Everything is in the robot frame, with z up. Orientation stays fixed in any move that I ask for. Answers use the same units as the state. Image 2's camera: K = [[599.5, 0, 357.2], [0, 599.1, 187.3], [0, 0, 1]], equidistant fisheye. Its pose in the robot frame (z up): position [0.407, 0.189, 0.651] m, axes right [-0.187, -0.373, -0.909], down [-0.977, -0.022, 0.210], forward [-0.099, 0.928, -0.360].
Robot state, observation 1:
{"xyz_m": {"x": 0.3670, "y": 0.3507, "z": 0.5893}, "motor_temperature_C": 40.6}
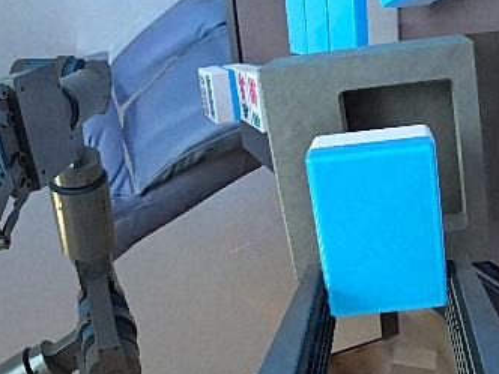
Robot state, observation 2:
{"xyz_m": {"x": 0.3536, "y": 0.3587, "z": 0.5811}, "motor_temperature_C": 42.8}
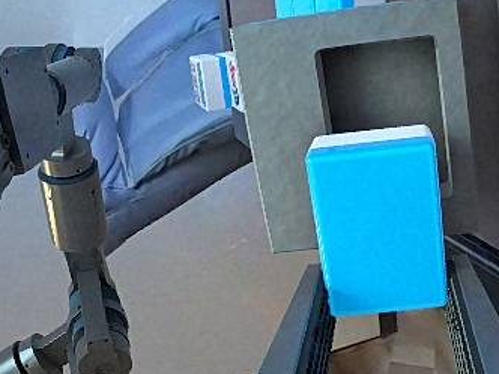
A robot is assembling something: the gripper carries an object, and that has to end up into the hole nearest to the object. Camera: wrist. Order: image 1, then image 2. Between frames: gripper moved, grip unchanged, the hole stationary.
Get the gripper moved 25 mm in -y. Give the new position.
{"x": 0.3536, "y": 0.3337, "z": 0.5811}
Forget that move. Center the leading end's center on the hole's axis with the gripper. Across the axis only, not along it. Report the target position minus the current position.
{"x": 0.0252, "y": -0.0080, "z": -0.0036}
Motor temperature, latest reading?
42.8 C
